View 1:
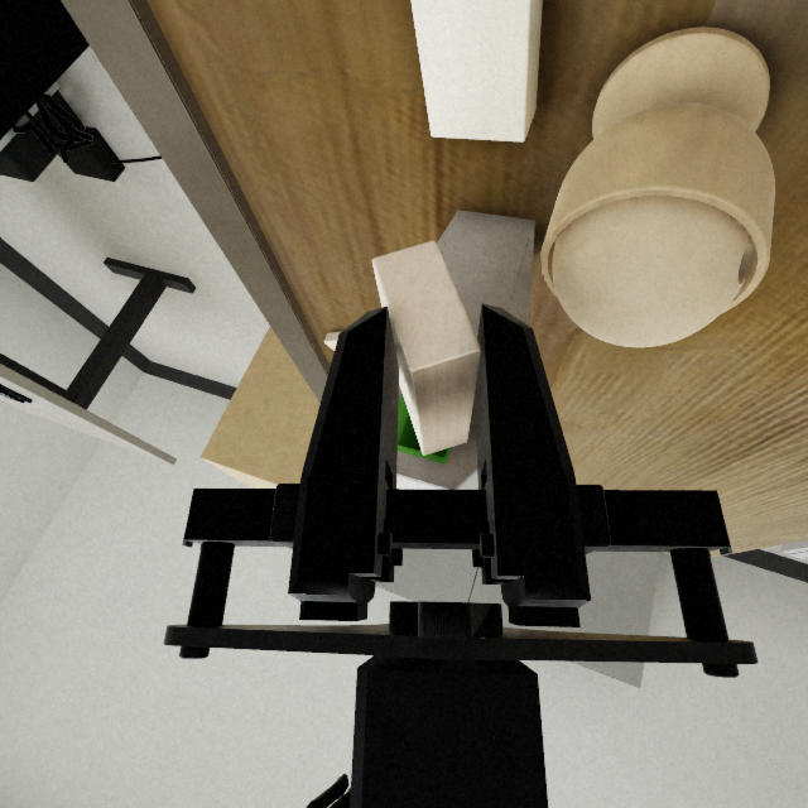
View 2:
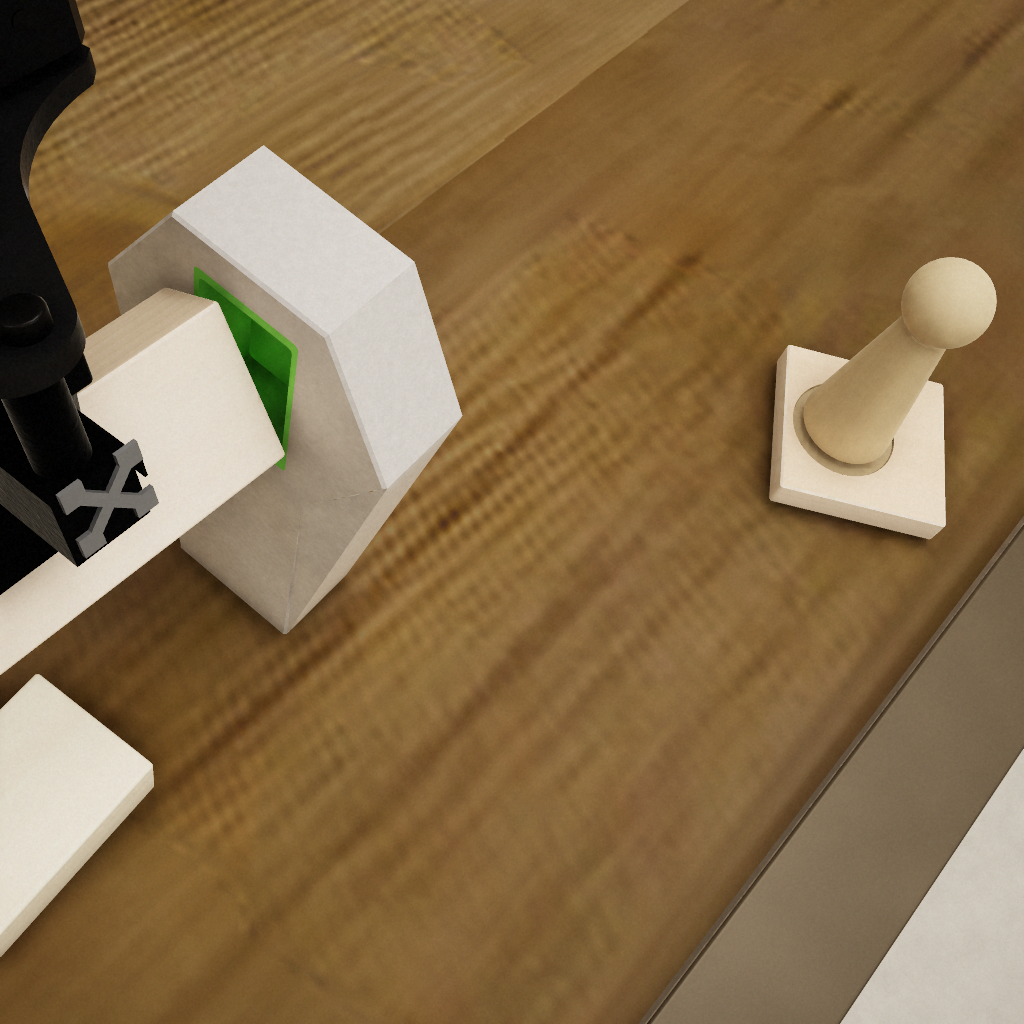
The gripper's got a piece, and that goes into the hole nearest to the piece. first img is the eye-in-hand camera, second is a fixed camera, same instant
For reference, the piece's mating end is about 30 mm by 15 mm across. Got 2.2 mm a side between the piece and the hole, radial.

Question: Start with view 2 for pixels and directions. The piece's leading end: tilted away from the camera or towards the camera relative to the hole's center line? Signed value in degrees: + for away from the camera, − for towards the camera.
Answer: -1

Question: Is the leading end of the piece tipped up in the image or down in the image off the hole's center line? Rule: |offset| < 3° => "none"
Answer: down

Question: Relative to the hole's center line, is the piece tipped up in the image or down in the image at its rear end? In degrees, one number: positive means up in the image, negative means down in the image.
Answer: +4

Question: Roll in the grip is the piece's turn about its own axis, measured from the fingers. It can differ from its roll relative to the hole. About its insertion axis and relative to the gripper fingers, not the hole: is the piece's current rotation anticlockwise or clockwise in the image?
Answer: anticlockwise

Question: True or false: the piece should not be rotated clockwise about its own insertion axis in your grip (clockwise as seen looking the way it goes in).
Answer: False

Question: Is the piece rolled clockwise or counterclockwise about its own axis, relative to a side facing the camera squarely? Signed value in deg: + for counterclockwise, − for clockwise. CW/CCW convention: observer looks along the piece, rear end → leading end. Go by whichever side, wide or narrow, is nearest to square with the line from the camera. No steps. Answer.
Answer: -29

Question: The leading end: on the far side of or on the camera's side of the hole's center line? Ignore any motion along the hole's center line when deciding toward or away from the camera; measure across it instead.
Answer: camera's side

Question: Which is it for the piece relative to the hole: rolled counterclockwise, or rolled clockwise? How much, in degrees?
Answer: counterclockwise, 35°

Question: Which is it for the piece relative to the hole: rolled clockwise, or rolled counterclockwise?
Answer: counterclockwise
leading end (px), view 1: (430, 407)
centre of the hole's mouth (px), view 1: (431, 403)
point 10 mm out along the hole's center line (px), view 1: (429, 390)
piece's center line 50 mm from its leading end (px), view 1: (425, 326)
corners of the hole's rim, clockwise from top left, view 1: (420, 353), (473, 365), (444, 457), (388, 442)
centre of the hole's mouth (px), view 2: (242, 375)
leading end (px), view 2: (227, 372)
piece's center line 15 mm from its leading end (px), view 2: (155, 423)
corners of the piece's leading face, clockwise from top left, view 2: (165, 285), (219, 300), (287, 456), (235, 435)
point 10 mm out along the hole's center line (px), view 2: (198, 411)
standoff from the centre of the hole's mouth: 3 mm
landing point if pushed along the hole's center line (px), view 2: (238, 362)
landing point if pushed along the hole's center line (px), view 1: (431, 410)
